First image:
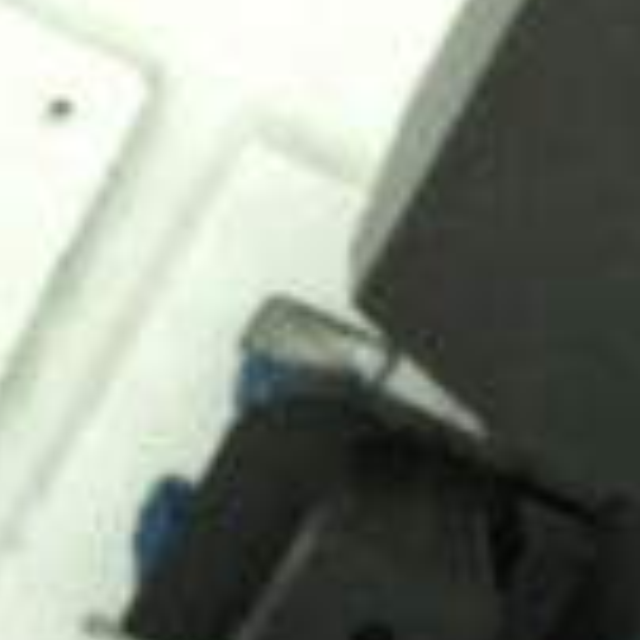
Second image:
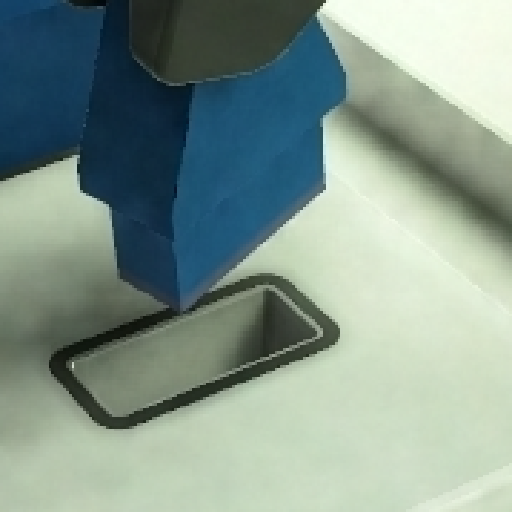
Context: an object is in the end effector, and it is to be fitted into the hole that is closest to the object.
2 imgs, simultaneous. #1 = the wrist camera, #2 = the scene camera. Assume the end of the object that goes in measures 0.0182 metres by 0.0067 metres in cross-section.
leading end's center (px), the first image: [296, 382]
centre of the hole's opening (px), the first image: [320, 350]
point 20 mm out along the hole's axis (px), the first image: [338, 425]
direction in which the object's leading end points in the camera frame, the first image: [-0.27, -0.38, 0.88]
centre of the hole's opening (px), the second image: [195, 347]
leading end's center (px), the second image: [223, 232]
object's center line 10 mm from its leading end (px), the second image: [214, 138]
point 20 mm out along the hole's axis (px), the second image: [194, 143]
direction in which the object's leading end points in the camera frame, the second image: [0.16, 0.77, 0.62]
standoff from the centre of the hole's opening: 8.8 mm
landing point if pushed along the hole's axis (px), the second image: [223, 318]
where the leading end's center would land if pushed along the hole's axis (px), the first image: [290, 351]
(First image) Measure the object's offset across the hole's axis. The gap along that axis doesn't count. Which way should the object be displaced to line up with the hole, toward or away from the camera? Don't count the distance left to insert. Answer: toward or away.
away
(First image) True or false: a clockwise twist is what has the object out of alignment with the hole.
False
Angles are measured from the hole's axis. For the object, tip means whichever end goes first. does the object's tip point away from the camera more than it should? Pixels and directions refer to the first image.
no
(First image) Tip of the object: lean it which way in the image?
Right
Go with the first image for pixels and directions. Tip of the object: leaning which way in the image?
Left
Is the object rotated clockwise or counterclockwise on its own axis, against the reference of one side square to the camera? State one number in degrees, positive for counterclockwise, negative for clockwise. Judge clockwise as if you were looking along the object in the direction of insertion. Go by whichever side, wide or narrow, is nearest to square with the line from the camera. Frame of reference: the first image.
-33
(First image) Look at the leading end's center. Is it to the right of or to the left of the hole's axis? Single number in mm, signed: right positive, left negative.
-4.4
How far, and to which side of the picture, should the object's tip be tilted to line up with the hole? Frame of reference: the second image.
4° to the left
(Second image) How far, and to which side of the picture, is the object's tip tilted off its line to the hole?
4° to the right
